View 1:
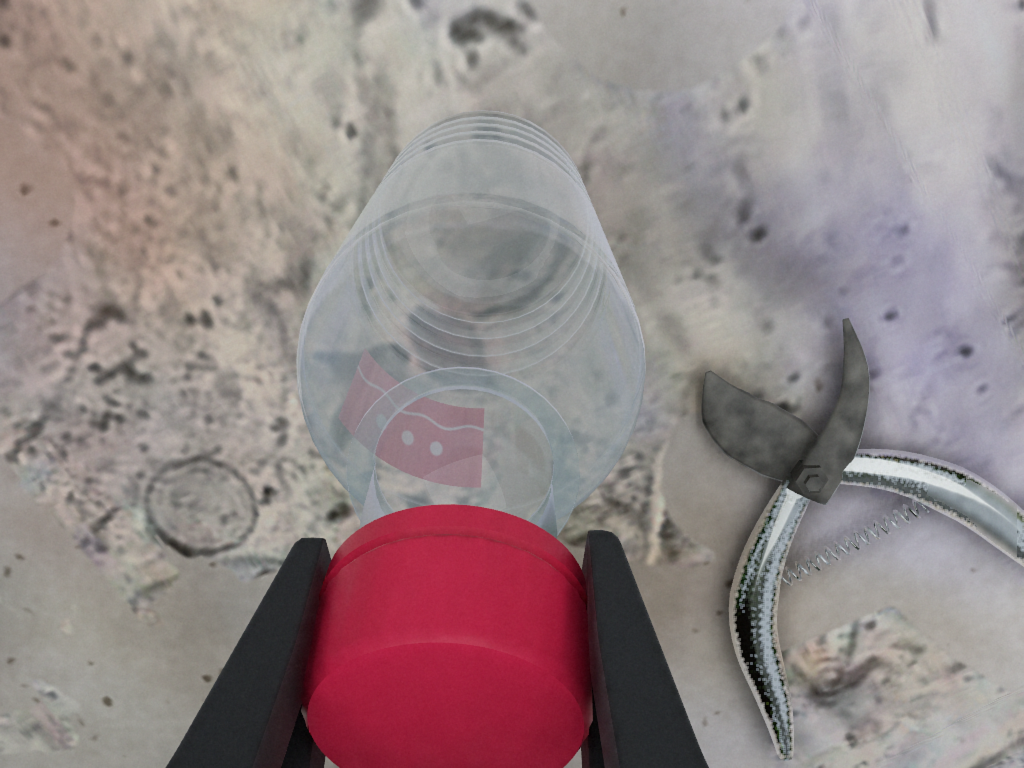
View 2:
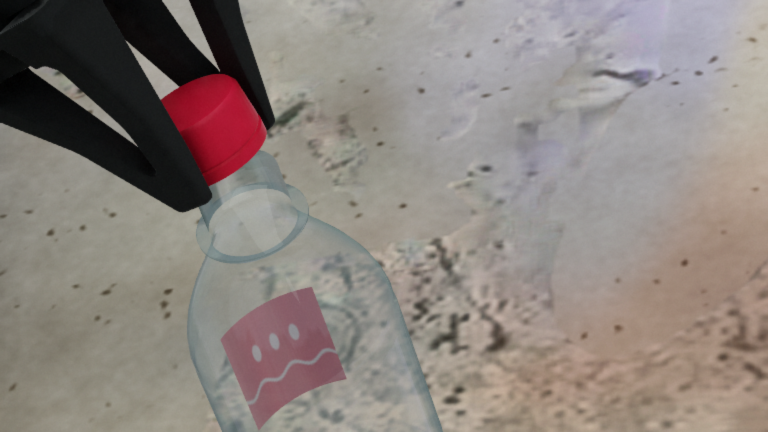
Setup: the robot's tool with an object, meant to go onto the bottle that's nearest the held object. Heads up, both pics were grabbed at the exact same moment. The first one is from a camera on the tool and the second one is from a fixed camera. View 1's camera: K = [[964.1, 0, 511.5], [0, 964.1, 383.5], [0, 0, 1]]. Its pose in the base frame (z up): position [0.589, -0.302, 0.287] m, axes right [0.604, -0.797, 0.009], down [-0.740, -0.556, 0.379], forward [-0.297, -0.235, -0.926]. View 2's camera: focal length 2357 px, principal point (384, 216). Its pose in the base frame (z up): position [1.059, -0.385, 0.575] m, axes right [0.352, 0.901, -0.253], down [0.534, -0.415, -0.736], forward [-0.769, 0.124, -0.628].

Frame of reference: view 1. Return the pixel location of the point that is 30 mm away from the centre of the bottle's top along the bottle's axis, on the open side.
(445, 699)

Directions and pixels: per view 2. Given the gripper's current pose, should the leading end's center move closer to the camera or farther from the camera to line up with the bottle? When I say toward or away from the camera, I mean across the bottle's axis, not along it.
Closer

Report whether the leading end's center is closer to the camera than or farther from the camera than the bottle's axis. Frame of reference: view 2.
Farther

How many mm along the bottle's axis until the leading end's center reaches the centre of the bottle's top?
7 mm

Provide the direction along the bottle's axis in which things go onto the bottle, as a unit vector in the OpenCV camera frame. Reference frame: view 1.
[-0.01, -0.38, 0.93]

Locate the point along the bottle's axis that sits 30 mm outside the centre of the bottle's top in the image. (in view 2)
(203, 95)

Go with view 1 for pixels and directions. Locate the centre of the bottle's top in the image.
(458, 537)

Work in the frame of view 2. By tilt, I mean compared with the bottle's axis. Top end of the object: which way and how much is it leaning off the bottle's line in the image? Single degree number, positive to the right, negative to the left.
-9°

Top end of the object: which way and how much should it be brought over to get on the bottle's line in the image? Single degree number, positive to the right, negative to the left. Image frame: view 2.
9°

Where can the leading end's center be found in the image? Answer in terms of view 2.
(216, 156)

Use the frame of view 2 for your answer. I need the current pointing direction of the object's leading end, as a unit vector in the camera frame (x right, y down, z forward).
[0.45, 0.77, 0.44]

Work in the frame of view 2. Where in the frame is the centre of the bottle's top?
(235, 178)

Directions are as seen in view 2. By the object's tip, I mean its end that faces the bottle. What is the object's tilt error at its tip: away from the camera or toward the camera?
The tip is off by 13° toward the camera.

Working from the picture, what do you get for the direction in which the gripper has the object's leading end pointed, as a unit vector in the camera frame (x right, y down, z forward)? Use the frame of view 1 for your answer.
[0.02, -0.62, 0.79]

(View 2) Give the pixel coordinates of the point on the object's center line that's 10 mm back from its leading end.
(198, 128)

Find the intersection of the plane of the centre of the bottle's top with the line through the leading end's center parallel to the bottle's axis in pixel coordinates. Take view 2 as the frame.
(224, 176)

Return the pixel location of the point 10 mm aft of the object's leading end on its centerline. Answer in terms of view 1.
(450, 667)

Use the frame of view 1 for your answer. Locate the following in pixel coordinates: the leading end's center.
(456, 597)

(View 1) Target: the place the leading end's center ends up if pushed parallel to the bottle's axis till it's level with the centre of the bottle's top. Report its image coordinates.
(459, 564)
